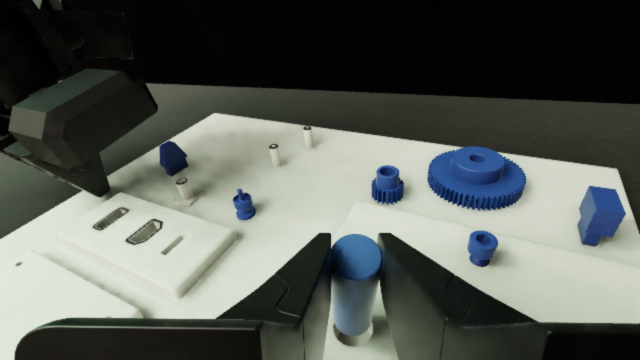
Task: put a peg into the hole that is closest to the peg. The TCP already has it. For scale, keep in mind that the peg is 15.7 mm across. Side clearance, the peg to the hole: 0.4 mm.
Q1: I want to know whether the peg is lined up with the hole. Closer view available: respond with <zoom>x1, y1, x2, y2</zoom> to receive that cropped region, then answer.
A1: <zoom>270, 160, 470, 360</zoom>
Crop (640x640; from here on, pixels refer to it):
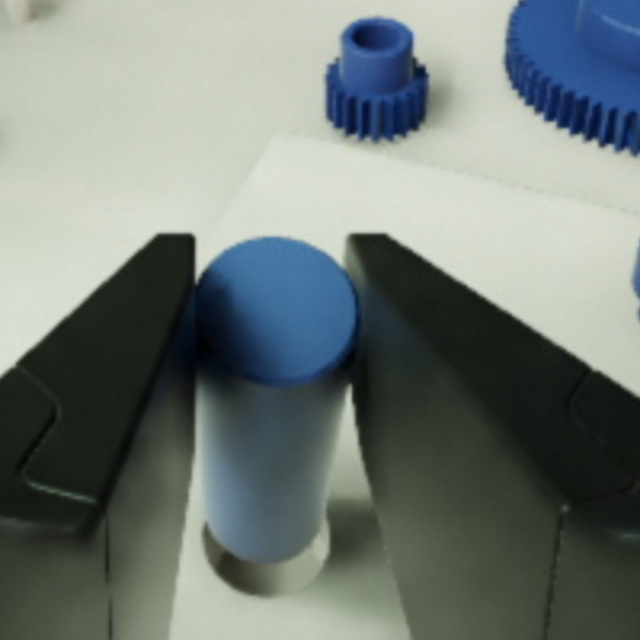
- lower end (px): (263, 500)
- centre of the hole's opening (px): (265, 534)
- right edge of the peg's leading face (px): (324, 498)
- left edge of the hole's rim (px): (202, 537)
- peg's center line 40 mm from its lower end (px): (272, 350)
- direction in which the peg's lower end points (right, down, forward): [0.05, 0.68, 0.73]
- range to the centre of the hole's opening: 15.5 cm
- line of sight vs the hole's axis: 31°
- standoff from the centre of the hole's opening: 10.4 mm
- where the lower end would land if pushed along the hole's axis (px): (266, 545)
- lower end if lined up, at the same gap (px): (262, 489)
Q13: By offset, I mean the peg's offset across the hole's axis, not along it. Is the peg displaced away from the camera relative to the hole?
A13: No
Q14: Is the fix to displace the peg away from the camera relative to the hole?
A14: Yes
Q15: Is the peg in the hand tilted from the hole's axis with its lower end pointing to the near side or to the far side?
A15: far side
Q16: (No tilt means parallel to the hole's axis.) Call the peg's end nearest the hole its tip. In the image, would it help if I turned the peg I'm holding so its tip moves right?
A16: Yes
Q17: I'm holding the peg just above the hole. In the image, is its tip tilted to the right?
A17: No
